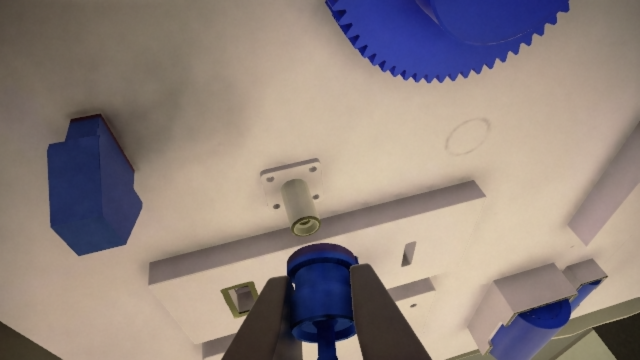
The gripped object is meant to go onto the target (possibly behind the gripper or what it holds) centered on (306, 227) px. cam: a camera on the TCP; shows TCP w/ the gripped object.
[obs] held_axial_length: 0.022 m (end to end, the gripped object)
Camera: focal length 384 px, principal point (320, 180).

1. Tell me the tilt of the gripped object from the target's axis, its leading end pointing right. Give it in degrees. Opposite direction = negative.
+12

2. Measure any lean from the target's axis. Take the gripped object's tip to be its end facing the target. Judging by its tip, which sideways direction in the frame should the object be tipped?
Left

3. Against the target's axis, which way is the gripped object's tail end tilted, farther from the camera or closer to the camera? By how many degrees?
0 degrees

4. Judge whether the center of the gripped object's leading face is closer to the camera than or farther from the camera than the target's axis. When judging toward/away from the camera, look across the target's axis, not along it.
closer

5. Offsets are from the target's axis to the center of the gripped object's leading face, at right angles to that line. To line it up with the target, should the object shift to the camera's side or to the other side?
the other side

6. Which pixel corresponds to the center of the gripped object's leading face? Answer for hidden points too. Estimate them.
(320, 260)

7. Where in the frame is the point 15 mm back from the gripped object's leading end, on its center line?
(325, 330)

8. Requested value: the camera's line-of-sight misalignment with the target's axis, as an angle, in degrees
54 degrees

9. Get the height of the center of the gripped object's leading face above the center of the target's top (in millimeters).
18.9 mm

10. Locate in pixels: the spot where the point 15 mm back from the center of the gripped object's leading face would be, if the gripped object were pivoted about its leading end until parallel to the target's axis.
(342, 326)

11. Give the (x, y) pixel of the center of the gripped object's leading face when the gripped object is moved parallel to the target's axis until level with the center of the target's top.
(300, 196)
